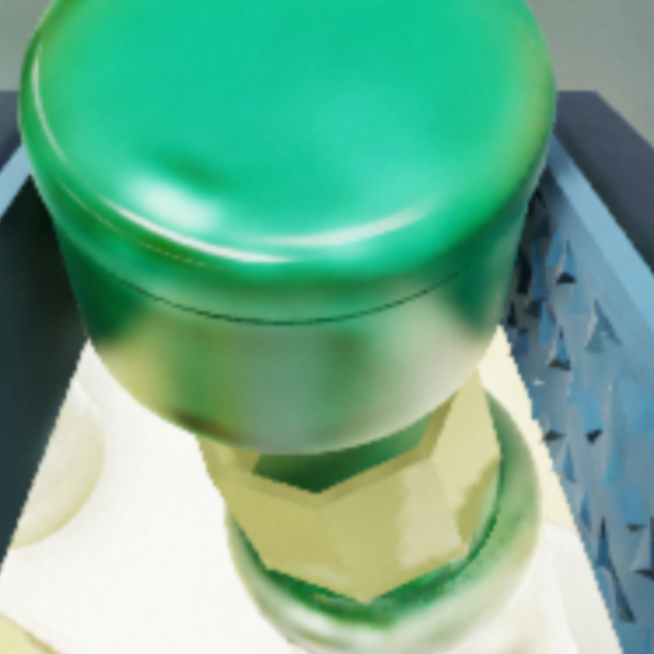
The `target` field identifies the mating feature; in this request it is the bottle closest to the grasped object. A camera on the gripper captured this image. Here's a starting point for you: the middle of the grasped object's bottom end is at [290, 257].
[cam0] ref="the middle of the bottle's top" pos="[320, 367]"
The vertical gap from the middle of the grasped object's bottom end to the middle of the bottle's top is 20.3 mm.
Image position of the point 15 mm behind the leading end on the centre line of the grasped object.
[286, 133]

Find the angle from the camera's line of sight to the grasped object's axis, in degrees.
35°

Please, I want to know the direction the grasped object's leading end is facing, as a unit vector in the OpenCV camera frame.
[0.03, 0.65, 0.76]

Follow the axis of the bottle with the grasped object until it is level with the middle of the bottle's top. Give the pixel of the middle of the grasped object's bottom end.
[348, 393]

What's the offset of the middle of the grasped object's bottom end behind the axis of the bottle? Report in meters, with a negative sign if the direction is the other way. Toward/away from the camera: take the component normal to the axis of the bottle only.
-0.004

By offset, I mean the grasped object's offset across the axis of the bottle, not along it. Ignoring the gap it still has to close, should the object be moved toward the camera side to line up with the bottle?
No

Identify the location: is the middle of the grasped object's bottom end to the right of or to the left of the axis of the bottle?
Right

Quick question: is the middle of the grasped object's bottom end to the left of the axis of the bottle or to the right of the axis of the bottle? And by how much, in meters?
Right, 0.001 m

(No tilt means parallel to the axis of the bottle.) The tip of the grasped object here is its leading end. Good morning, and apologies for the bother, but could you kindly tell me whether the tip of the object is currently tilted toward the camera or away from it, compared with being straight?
Away

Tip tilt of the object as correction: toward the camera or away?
As correction, the tip should be tilted 9° toward the camera.
